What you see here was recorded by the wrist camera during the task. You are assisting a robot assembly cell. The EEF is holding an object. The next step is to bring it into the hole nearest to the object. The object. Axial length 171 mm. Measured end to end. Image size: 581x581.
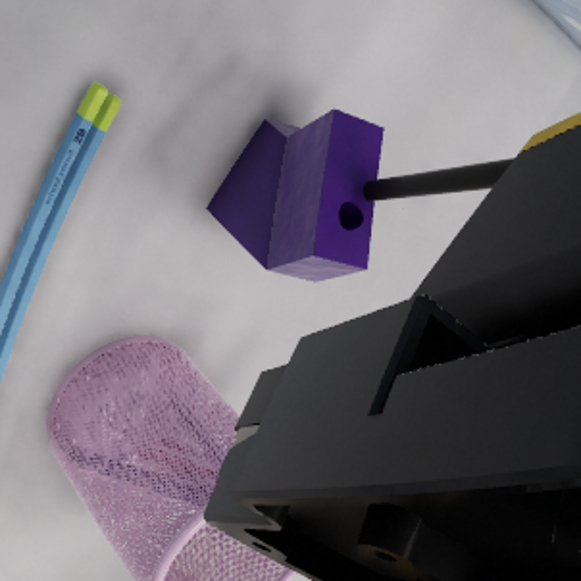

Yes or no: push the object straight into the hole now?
No. Tilt the object's tail end 6° up in the image and 10° farther from the camera, pivoting on its leading end. Shift the object 5.5 mm down in the image and 9.6 mm closer to the camera. Then push it straight in.

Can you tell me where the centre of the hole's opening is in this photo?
[350, 216]

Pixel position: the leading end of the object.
[371, 191]

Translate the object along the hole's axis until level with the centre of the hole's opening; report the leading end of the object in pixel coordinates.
[366, 193]

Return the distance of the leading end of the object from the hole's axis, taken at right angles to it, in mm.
11.1
